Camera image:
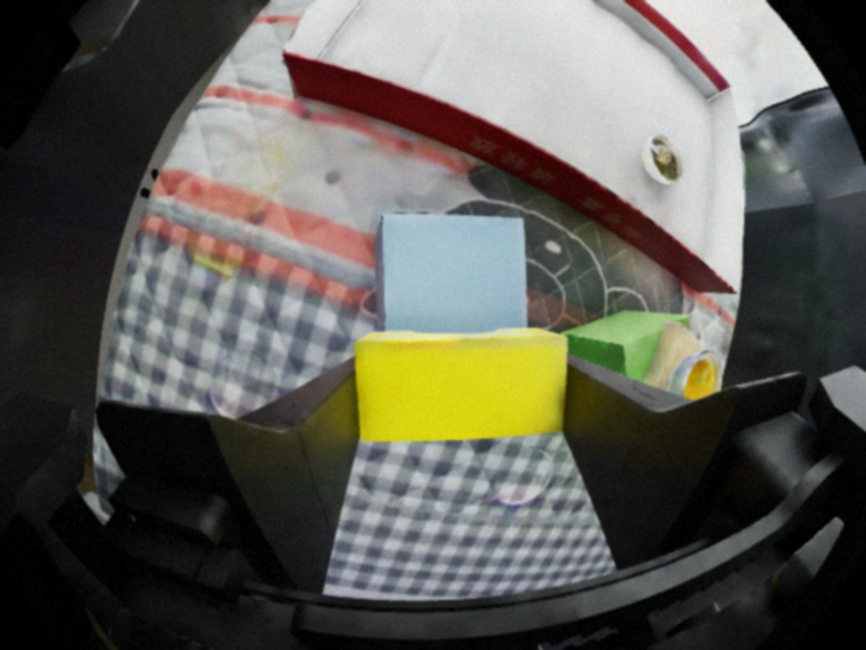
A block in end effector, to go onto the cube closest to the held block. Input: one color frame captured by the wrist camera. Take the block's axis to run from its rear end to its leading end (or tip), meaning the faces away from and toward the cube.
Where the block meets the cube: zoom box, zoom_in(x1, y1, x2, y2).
zoom_in(210, 110, 640, 540)
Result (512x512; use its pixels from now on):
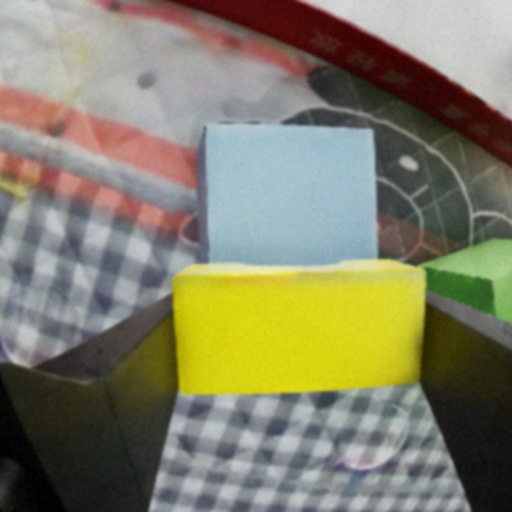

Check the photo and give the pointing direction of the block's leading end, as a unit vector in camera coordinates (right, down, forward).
[-0.02, -0.08, 1.00]

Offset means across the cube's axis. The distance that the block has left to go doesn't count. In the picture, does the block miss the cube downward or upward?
It misses downward in the picture.

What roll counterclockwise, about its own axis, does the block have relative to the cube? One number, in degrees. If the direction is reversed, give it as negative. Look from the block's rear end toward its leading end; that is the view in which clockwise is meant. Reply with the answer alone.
-1

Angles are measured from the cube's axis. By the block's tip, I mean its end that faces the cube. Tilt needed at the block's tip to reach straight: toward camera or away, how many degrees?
Toward, 11°

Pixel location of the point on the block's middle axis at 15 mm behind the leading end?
[298, 323]

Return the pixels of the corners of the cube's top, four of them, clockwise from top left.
[204, 123], [375, 128], [379, 299], [211, 314]

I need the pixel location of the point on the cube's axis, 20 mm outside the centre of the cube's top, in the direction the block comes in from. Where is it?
[319, 214]

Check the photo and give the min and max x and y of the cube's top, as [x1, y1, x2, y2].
[204, 123, 379, 314]

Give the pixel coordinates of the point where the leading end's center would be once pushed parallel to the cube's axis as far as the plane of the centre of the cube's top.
[280, 301]

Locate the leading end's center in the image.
[293, 310]

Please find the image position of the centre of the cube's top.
[298, 215]
